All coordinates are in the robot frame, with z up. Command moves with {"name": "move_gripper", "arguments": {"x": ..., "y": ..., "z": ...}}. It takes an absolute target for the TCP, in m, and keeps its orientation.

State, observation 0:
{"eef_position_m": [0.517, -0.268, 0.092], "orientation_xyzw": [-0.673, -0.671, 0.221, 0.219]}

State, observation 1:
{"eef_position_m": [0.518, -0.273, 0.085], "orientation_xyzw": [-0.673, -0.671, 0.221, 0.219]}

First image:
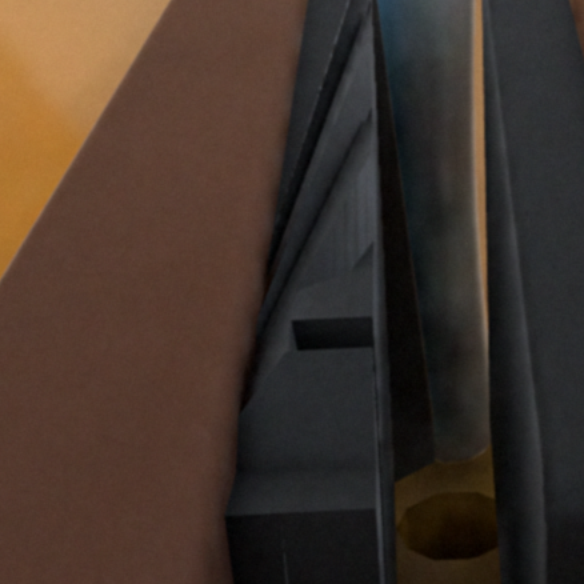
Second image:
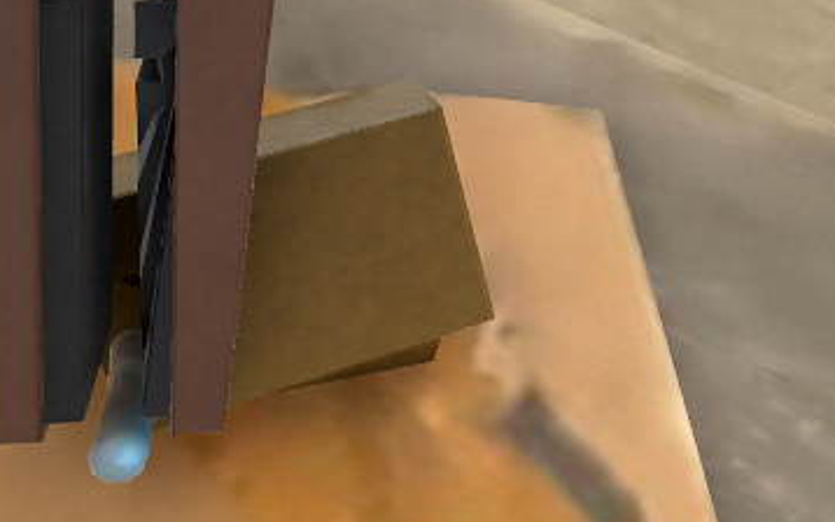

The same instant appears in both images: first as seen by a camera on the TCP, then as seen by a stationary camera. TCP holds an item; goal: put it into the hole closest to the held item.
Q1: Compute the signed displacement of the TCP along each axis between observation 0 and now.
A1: [0.001, -0.005, -0.007]
